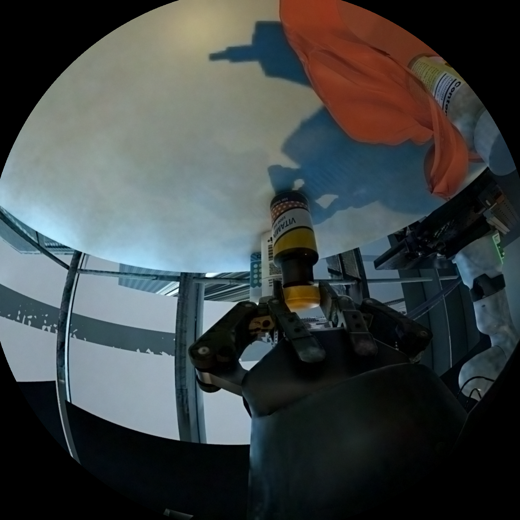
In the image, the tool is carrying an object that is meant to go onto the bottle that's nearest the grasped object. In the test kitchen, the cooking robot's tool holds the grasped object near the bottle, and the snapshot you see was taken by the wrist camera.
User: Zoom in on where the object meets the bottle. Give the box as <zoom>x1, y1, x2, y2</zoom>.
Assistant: <zoom>250, 240, 350, 340</zoom>
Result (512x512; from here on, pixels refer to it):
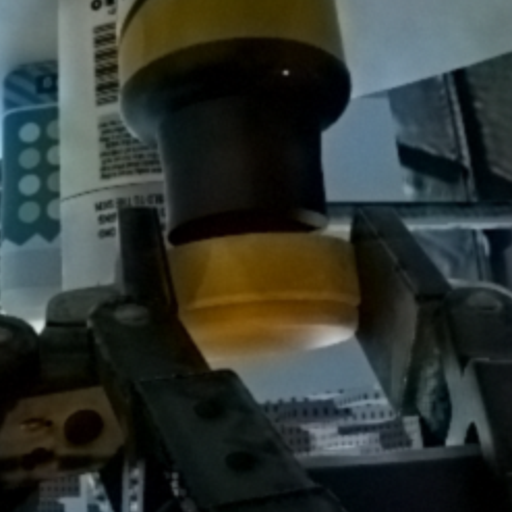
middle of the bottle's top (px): [248, 233]
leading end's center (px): [248, 262]
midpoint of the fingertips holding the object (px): [250, 256]
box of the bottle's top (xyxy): [166, 208, 329, 254]
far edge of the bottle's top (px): [249, 253]
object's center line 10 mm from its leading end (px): [252, 315]
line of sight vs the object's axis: 77°
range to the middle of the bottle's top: 18.6 cm
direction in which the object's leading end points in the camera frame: [-0.02, -0.92, 0.40]
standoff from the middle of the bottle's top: 7.2 mm
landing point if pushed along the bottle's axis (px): [245, 224]

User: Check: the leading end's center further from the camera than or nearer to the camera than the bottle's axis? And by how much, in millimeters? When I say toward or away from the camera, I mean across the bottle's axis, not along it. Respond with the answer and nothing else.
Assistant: 6.2 mm nearer

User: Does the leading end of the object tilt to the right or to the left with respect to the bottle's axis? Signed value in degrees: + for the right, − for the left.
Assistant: 0

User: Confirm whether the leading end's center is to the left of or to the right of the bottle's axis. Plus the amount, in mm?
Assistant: 0.5 mm left

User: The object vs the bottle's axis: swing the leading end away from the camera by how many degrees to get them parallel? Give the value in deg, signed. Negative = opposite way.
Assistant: 0
